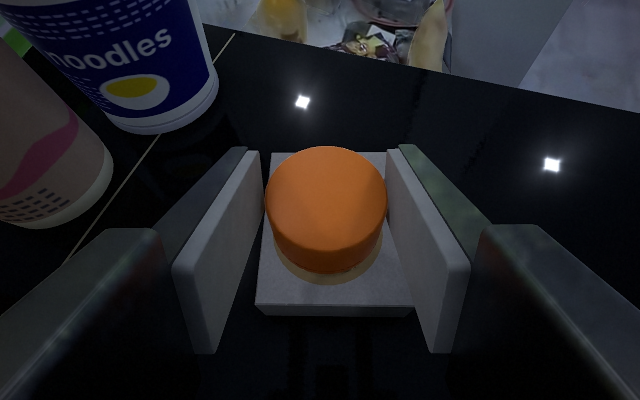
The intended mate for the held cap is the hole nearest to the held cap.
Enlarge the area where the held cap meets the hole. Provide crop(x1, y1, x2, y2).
crop(200, 110, 480, 390)
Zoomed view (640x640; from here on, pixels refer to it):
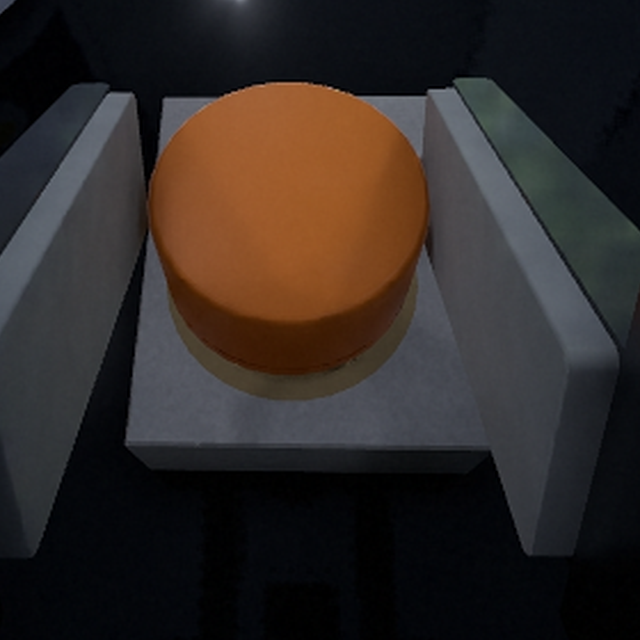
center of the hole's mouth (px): [291, 275]
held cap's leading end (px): [288, 256]
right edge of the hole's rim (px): [397, 271]
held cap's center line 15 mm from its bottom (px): [288, 200]
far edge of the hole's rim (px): [288, 184]
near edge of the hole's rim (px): [295, 380]
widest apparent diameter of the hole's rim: 211 px
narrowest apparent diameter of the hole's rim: 194 px
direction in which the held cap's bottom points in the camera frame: [0.02, 0.48, 0.87]
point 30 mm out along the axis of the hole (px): [288, 192]
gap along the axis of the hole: 3.2 cm
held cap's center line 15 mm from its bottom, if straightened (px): [286, 202]
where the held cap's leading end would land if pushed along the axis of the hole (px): [291, 333]

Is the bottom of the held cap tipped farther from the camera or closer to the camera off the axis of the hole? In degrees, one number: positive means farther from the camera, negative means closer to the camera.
0

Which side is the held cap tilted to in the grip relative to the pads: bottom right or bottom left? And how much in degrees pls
0°

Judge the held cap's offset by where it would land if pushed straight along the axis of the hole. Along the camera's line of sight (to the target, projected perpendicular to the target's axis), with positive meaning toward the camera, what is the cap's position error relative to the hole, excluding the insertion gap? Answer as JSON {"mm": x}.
{"mm": 11}

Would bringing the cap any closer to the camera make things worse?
Yes
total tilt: 1°
